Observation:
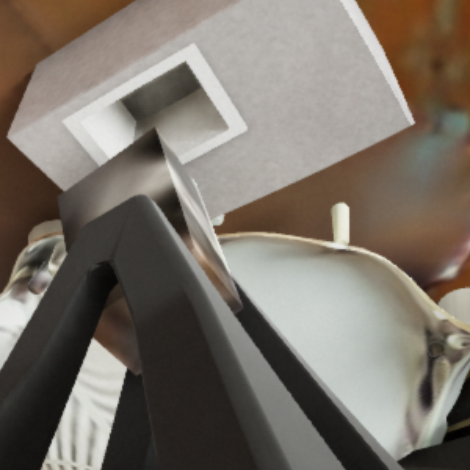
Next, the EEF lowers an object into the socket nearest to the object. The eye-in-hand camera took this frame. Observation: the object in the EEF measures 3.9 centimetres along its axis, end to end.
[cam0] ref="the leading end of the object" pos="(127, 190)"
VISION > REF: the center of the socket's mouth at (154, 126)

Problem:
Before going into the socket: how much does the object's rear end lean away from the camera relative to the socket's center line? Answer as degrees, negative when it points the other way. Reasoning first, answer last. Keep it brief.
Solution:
Leading end at (127, 190)
10 mm back along its center line: (131, 218)
If it were straight, that would be at (121, 224)
The difference has a component of 6.2 px nearer to the camera
At about 3.22 px/mm, that's 6.2 / 3.22 = 1.9 mm
Its rear end leans asin(1.9 / 10) = 11° that way, so its leading end points further from the camera
=> -11
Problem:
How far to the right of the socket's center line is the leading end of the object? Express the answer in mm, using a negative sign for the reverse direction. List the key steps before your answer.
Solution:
Leading end at (127, 190), socket at (154, 126)
Gap along the axis ≈ 16.6 mm
Pushed straight in, it lands at (134, 141)
Its miss has a component of 17.8 px to the left
Scale that way ≈ 4.27 px/mm
Offset = 17.8 / 4.27 = 4.2 mm
=> -4.2
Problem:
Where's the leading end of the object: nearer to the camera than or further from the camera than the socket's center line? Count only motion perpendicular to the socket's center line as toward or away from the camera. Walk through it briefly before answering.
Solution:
Leading end at (127, 190), socket at (154, 126)
Gap along the axis ≈ 16.6 mm
Pushed straight in, it lands at (134, 141)
Its miss has a component of 17.5 px further from the camera
Scale that way ≈ 3.26 px/mm
Offset = 17.5 / 3.26 = 5.4 mm
=> Further
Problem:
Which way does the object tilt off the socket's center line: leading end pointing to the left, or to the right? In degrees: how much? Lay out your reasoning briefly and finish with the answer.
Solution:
Leading end at (127, 190)
10 mm back along its center line: (131, 218)
If it were straight, that would be at (121, 224)
The difference has a component of 9.3 px to the right
At about 4.93 px/mm, that's 9.3 / 4.93 = 1.9 mm
Its rear end leans asin(1.9 / 10) = 11° that way, so its leading end points to the left
=> 11° left
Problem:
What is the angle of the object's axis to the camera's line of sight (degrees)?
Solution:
36
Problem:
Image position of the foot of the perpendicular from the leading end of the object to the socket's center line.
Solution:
(148, 175)
